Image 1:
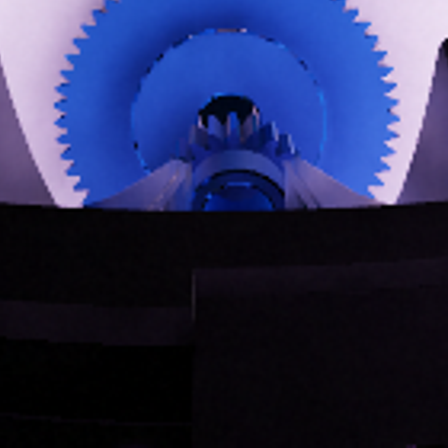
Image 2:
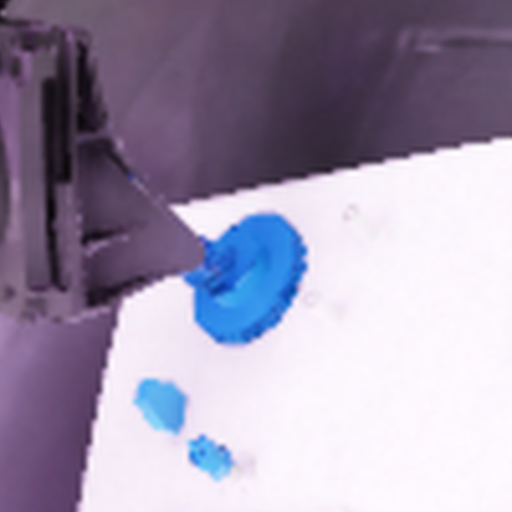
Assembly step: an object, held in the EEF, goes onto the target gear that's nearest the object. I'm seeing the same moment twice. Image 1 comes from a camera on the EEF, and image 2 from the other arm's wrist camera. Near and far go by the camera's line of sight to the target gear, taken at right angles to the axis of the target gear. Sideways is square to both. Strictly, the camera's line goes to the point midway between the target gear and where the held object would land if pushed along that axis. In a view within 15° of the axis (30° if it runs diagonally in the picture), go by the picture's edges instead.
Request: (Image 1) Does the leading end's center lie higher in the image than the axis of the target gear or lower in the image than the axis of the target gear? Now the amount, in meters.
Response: 0.0080 m lower

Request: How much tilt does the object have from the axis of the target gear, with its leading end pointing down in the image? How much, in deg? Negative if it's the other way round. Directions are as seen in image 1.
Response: -10

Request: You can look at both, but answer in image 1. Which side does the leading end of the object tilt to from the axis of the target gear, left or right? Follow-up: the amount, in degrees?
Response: 1° right
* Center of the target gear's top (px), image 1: (229, 123)
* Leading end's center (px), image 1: (235, 173)
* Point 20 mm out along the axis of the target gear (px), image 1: (232, 135)
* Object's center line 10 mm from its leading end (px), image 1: (237, 193)
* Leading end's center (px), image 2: (211, 268)
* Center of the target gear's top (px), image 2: (228, 259)
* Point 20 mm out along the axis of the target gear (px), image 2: (201, 235)

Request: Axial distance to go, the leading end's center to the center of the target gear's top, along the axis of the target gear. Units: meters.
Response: Can't tell exactly from this far: about 0.0000 to 0.0180 m. A closer look would settle it.
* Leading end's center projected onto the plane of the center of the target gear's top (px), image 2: (220, 276)
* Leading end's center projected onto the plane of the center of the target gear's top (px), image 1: (234, 167)

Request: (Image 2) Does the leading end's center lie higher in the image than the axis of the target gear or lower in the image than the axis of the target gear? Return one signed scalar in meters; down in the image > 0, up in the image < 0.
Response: 0.0076

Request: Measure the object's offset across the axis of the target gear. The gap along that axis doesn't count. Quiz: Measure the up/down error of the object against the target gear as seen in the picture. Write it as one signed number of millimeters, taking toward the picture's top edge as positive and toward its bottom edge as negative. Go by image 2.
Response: -7.6 mm
